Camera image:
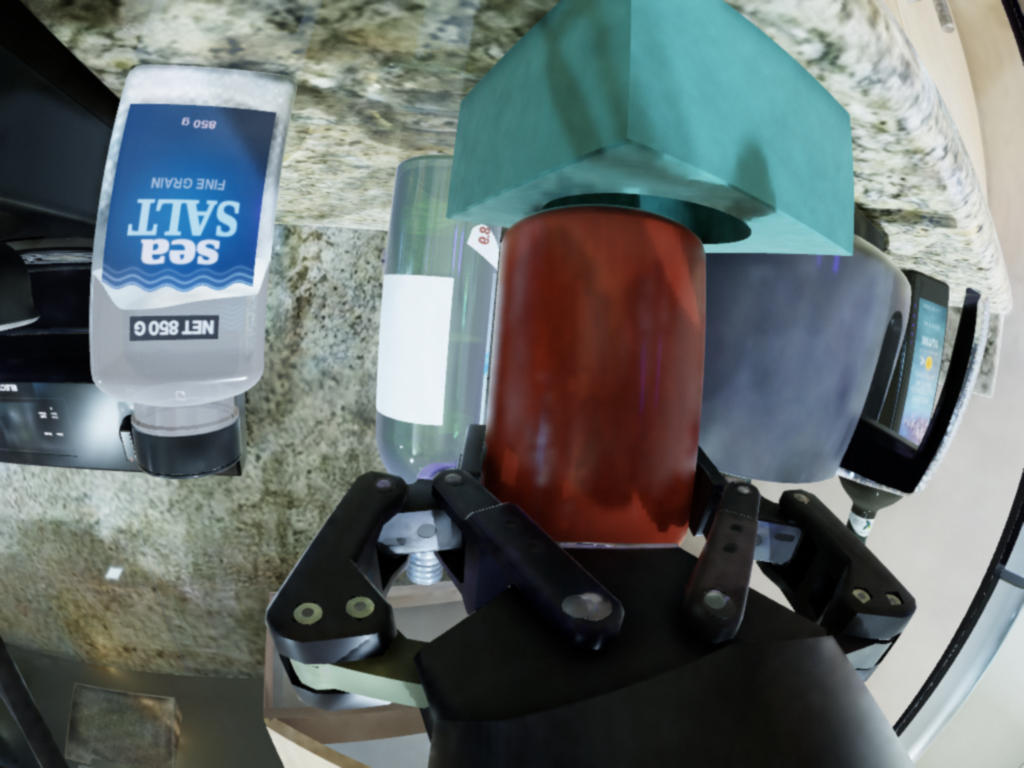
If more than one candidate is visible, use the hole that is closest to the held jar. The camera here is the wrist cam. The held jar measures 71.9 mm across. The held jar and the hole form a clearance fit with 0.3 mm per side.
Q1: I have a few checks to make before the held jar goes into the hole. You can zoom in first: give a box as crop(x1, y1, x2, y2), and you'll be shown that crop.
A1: crop(360, 80, 810, 530)
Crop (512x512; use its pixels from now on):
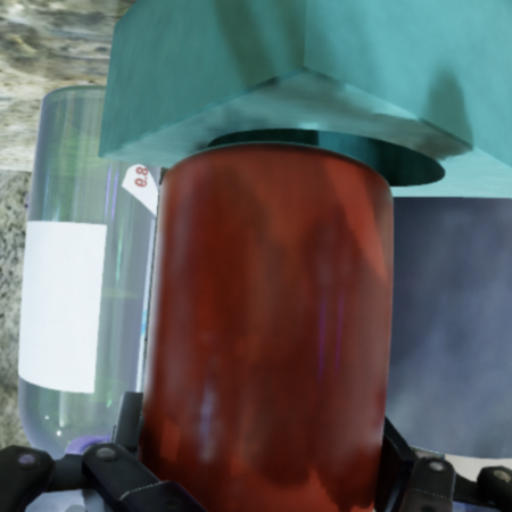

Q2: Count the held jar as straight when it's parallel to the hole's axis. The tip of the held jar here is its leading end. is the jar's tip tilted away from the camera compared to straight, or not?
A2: yes

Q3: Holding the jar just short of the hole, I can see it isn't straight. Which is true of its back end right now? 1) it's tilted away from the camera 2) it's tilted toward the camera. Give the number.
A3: 2

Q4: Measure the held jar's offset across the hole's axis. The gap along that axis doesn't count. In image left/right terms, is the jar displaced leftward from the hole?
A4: Yes

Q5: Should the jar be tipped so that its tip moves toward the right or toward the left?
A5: Its tip should move toward the right.

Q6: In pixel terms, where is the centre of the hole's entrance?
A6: [326, 162]

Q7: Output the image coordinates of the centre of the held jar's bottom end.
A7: [277, 184]

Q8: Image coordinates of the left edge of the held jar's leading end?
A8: [169, 182]

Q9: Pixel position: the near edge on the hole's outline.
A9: [335, 131]

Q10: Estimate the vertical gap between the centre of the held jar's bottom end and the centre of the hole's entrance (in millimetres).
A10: 8.0 mm

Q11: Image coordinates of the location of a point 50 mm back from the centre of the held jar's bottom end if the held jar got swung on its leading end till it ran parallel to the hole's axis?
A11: [259, 341]

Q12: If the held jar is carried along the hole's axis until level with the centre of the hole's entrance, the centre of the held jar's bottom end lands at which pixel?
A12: [279, 159]
